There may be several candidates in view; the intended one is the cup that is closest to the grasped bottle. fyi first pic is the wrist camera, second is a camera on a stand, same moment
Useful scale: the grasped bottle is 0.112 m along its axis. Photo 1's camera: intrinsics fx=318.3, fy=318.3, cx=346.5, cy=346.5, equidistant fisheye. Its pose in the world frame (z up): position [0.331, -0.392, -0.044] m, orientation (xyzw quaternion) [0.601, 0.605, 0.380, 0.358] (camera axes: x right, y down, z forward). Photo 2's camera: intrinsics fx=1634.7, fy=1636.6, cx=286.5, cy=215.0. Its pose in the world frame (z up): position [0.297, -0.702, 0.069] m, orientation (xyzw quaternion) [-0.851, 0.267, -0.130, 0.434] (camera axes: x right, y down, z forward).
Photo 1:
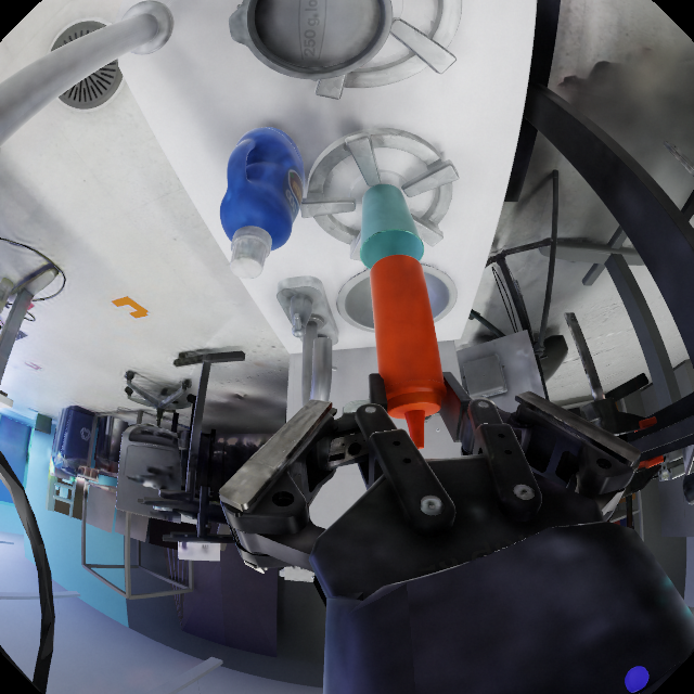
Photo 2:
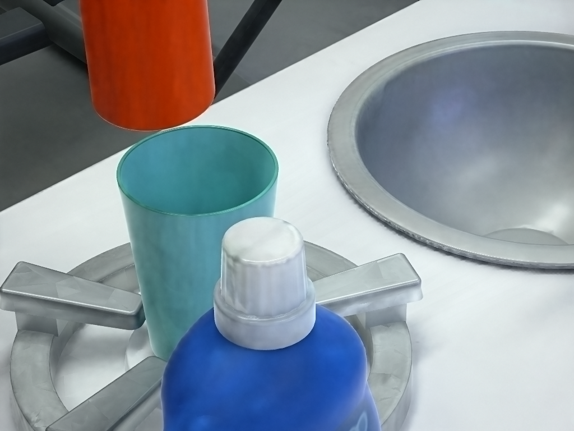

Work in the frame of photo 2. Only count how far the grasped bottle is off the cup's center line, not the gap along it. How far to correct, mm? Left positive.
-11.3 mm

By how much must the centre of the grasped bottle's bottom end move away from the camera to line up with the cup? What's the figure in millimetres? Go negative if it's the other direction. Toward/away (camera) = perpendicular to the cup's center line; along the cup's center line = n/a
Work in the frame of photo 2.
9.6

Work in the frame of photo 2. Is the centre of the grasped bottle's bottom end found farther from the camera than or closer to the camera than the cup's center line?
Closer

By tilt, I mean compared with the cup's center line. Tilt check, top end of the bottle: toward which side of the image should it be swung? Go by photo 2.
Right

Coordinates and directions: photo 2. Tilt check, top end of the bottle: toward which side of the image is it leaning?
Left

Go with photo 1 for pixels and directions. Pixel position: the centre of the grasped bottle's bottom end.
x=396, y=272

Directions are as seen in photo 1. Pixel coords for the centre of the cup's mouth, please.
x=392, y=253

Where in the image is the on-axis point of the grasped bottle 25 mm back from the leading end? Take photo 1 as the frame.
x=400, y=303

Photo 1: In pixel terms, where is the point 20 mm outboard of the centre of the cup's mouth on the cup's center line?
x=395, y=273

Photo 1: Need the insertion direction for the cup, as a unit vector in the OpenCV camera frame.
[-0.02, -0.89, 0.46]

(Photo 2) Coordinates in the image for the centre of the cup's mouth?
x=197, y=168

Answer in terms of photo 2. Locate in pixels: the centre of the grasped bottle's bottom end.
x=154, y=98

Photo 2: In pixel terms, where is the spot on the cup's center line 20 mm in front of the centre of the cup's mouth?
x=194, y=112

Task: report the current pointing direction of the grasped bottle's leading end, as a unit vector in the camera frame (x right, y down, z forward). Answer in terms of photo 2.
[0.04, 0.79, 0.61]

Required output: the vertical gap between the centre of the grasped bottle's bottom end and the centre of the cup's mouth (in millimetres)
31.8

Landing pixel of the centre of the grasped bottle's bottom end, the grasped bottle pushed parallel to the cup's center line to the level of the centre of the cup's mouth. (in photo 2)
x=160, y=189

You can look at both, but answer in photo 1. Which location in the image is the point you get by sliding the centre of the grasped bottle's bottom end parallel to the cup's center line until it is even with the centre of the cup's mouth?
x=391, y=239
